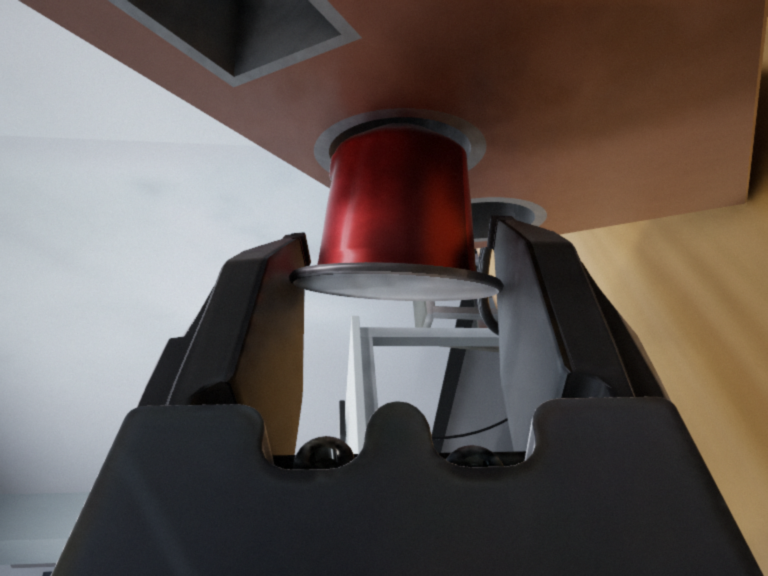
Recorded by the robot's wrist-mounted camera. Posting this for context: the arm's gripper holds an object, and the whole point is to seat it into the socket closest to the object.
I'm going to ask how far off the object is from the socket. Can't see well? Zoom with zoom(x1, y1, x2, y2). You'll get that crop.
zoom(250, 0, 640, 390)
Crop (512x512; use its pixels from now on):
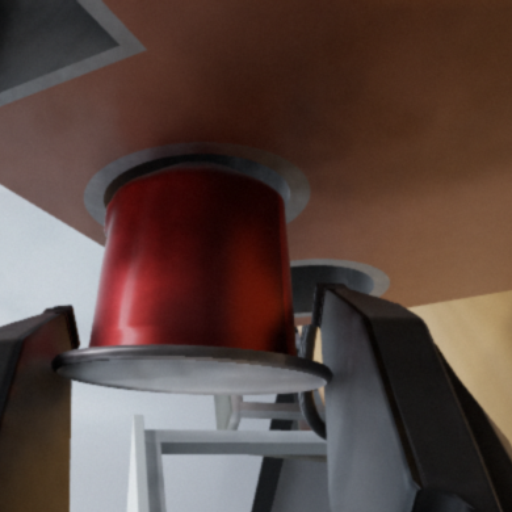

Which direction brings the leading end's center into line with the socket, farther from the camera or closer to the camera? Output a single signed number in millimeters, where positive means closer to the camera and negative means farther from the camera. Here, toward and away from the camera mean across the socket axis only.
-11

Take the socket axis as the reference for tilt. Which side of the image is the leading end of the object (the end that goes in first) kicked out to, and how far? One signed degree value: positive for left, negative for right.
-3.7°

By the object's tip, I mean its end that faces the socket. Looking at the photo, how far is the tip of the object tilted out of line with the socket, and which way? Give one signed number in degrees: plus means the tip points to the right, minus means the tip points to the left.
3.7°

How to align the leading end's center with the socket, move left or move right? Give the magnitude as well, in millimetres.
1 mm left

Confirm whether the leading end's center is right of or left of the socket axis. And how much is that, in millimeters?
1 mm right

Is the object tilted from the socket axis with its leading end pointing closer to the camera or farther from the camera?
closer

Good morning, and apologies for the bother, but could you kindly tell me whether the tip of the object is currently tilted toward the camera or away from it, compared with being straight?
Toward
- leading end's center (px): (199, 177)
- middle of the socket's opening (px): (196, 201)
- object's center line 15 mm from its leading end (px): (195, 284)
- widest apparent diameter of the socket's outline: 186 px
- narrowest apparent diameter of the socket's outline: 86 px
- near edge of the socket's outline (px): (195, 153)
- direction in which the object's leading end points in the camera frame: [0.05, -0.99, 0.13]
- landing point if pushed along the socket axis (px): (199, 165)
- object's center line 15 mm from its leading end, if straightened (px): (202, 280)
